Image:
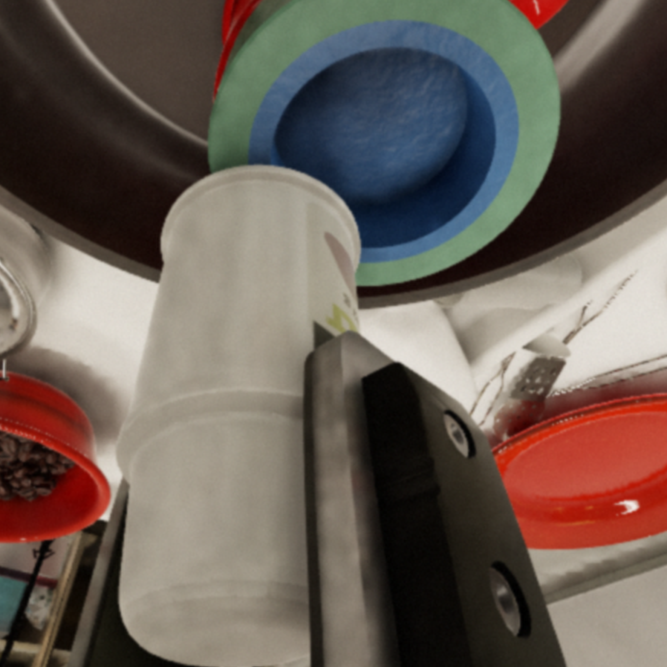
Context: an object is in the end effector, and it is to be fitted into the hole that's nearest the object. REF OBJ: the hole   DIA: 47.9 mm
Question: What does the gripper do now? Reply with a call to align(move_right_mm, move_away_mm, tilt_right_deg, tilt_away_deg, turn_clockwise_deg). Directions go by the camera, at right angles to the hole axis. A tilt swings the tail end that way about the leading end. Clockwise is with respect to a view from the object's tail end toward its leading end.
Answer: align(29.1, -19.5, 0, 0, 0)
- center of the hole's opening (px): (382, 161)
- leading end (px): (262, 249)
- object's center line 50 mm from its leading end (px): (248, 459)
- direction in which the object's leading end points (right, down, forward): [-0.03, -0.58, 0.81]
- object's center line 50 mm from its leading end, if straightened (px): (249, 458)
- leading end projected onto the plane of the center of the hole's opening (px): (262, 246)
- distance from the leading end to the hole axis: 35.1 mm
